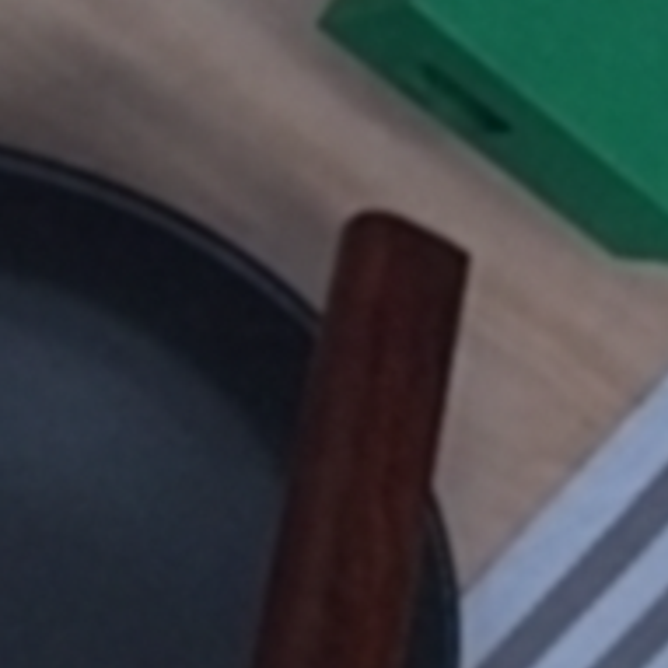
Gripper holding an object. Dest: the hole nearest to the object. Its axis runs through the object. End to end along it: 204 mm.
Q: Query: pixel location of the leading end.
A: (403, 237)

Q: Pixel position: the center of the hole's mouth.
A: (448, 95)

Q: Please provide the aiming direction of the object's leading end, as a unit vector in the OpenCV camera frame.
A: [0.18, -0.82, 0.55]

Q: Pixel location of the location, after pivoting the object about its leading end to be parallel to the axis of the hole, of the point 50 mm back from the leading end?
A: (201, 580)

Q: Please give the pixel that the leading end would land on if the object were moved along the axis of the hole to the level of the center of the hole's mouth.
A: (475, 115)

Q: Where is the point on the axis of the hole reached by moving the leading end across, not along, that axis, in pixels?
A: (375, 218)

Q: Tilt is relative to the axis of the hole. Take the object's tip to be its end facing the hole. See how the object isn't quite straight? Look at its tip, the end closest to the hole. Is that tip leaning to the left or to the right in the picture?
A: Left

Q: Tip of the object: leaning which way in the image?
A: Left

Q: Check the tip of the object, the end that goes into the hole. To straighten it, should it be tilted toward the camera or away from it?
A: Toward the camera
